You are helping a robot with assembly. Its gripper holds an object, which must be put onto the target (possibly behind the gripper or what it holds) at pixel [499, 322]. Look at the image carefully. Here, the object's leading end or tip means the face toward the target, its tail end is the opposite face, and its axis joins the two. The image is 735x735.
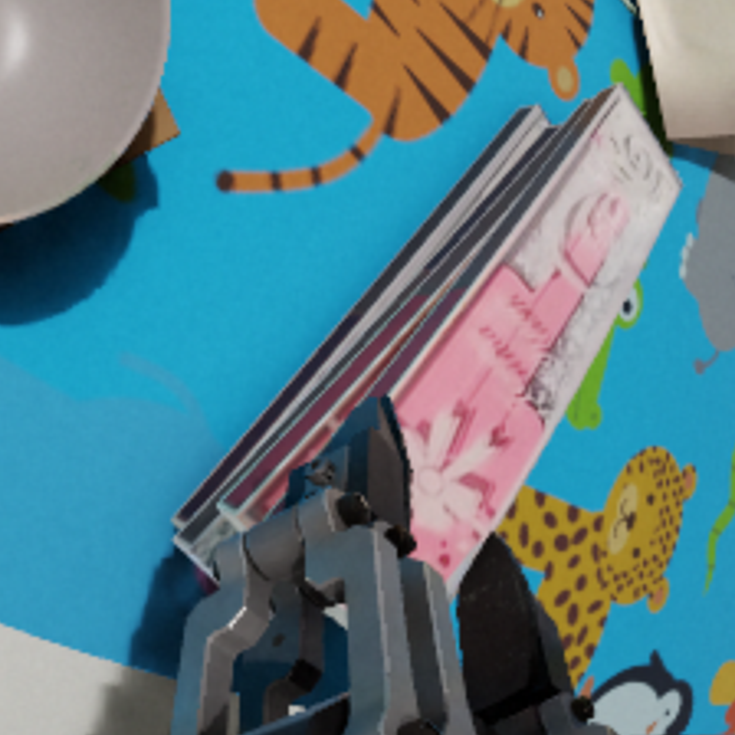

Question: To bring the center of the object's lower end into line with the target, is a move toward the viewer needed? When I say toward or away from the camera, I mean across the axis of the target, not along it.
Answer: No
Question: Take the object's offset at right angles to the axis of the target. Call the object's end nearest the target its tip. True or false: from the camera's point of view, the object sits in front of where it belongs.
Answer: True
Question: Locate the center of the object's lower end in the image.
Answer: (513, 321)
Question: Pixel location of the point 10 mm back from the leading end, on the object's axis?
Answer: (539, 317)
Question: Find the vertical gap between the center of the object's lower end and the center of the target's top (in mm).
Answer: 15.1 mm
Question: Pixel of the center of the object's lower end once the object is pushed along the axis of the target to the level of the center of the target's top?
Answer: (477, 320)
